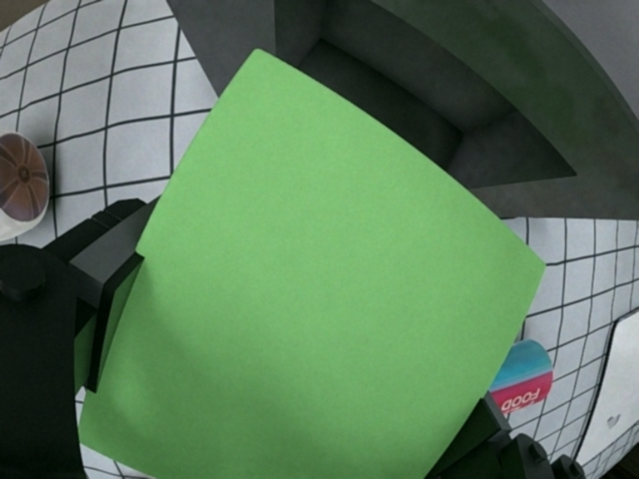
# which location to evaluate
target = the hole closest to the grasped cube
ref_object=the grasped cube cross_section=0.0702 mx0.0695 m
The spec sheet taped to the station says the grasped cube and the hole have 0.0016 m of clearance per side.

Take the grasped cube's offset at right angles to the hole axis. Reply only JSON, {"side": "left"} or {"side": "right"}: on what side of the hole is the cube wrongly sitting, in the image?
{"side": "right"}
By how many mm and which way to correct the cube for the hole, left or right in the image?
4.6 mm left
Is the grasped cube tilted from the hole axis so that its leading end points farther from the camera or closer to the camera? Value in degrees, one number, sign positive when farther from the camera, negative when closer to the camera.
3
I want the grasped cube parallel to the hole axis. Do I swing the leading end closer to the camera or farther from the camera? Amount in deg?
Closer, 3°
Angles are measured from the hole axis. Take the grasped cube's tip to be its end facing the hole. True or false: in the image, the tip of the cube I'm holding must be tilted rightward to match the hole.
True
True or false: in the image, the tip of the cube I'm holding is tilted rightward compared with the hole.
False
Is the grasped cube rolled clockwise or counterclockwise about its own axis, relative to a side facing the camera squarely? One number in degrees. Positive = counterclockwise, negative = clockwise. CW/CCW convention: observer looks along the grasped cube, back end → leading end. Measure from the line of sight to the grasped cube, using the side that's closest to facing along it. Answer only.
-18
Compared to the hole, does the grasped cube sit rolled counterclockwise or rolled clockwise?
Clockwise
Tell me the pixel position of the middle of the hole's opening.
(388, 113)
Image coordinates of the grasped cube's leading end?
(364, 186)
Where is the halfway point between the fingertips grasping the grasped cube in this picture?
(309, 306)
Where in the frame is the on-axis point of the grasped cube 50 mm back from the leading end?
(274, 355)
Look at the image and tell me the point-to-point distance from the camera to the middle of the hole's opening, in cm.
8.9 cm
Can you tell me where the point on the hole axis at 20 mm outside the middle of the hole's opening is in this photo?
(352, 172)
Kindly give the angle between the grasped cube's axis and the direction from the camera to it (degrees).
75°
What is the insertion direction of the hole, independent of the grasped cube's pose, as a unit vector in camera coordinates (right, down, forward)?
[0.52, -0.86, 0.00]
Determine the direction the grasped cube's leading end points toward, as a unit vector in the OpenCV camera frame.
[0.47, -0.88, 0.05]
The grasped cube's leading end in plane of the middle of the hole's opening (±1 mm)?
No
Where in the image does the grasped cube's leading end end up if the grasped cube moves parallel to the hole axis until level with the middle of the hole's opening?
(402, 122)
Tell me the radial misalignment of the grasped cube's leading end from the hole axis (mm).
4.6 mm
